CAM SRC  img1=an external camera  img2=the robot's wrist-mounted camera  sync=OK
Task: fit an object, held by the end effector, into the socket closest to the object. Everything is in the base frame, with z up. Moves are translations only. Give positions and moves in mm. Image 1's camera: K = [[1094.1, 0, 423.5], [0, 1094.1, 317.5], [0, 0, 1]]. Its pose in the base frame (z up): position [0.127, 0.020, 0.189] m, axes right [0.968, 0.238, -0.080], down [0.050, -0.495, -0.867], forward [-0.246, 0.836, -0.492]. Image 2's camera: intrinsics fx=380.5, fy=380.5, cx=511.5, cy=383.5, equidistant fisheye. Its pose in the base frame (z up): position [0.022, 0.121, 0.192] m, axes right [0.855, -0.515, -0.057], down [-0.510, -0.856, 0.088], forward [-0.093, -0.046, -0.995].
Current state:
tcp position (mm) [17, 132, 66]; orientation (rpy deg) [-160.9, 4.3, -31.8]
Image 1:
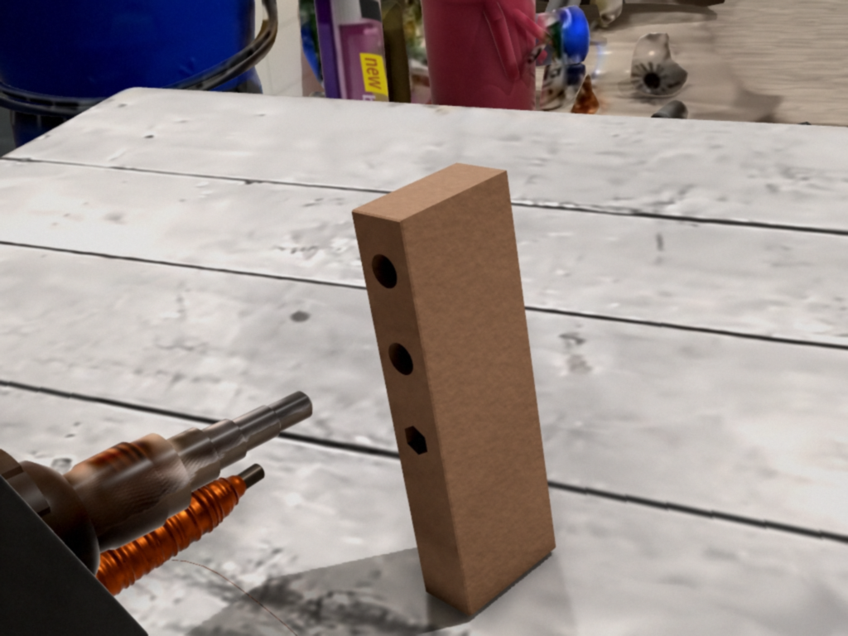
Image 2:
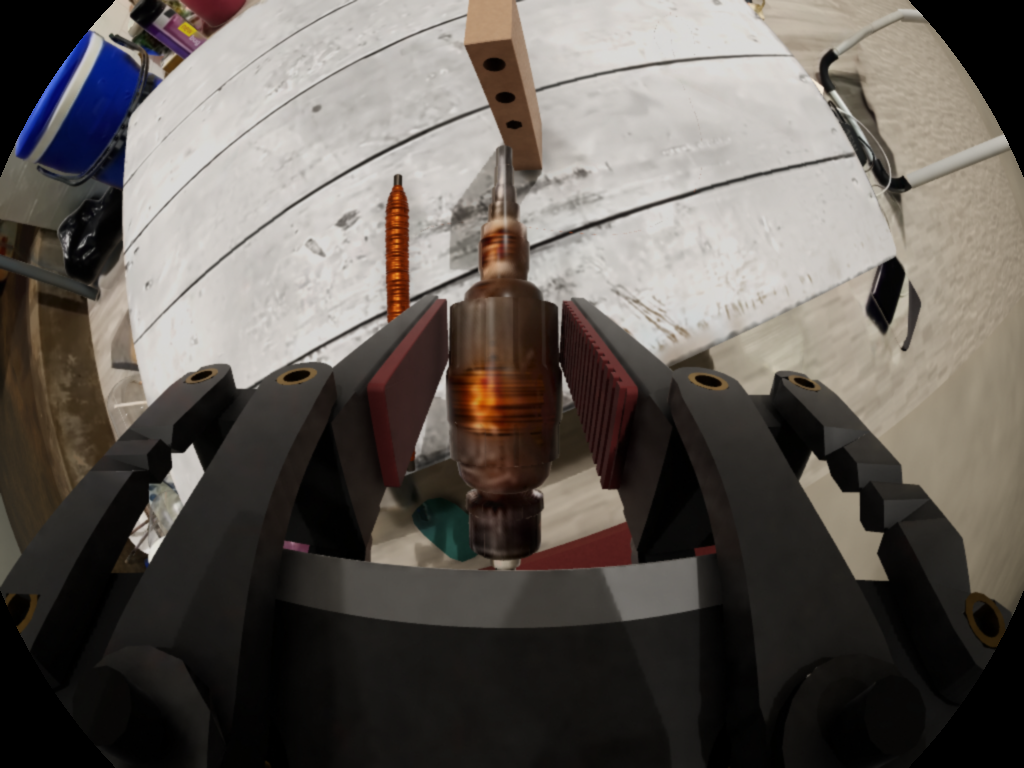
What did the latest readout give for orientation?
[-160.9, 4.3, -31.8]
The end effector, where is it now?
[17, 132, 66]
